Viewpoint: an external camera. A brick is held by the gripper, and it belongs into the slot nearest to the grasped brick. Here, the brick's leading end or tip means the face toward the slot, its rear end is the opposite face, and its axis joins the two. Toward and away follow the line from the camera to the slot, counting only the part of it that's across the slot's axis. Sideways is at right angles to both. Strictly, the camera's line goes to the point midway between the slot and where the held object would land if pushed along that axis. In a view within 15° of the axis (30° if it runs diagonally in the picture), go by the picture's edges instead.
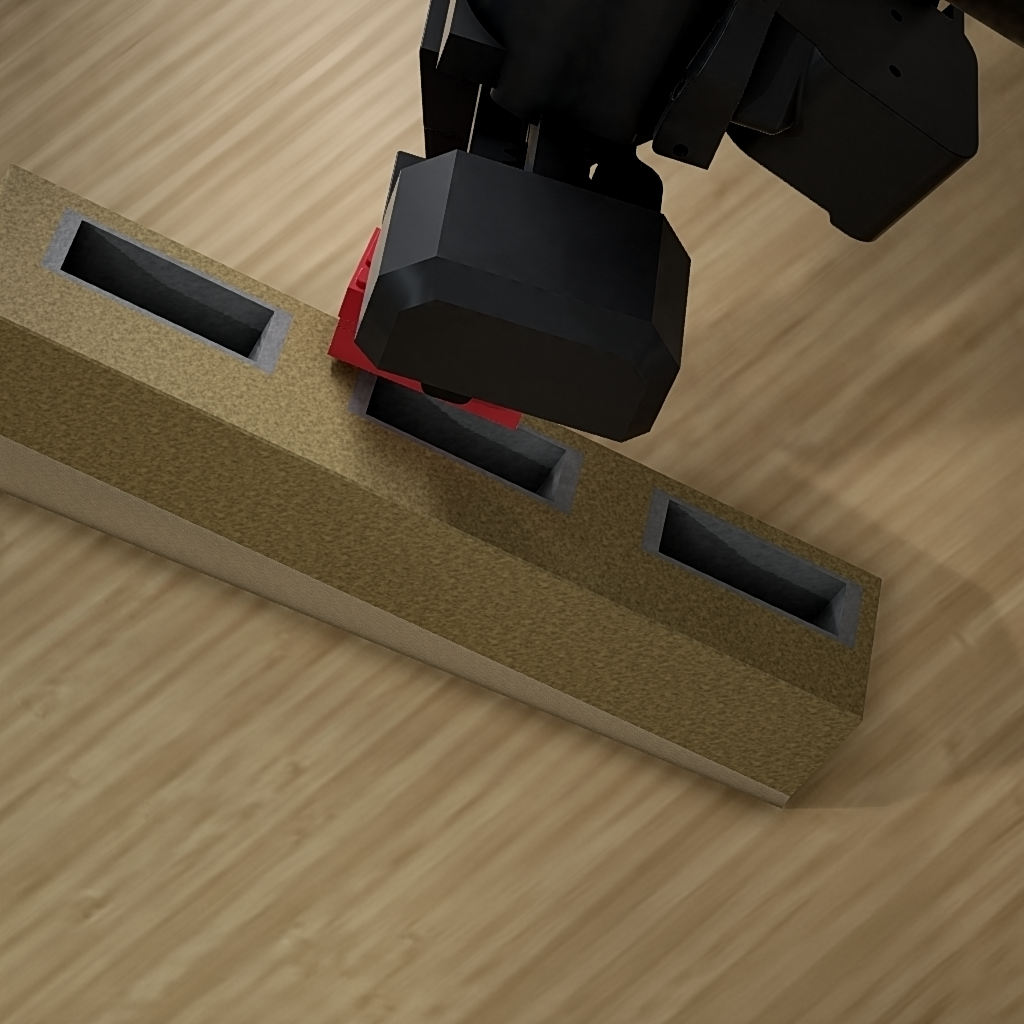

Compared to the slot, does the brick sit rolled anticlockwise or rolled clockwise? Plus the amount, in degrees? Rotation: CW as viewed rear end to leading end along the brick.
clockwise, 5°

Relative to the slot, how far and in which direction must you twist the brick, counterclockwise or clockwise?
Twist it 5° counterclockwise.

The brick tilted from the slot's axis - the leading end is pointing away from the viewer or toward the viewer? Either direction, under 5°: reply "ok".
ok

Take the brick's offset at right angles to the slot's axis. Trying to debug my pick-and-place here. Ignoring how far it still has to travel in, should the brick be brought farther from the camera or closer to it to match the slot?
Closer

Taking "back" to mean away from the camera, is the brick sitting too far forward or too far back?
too far back

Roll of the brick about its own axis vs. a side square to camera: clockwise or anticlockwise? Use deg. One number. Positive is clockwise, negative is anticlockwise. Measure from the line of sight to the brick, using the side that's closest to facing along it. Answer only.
1

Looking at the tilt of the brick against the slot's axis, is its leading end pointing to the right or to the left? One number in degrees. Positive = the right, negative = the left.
9
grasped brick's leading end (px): [429, 372]
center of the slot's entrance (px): [467, 432]
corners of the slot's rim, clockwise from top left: [381, 362], [566, 450], [553, 502], [365, 413]
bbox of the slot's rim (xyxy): [365, 362, 566, 502]
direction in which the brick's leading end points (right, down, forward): [-0.29, 0.67, 0.69]
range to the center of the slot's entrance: 70.9 cm
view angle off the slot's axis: 46°
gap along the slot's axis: 7 mm
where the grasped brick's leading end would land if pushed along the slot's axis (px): [418, 389]
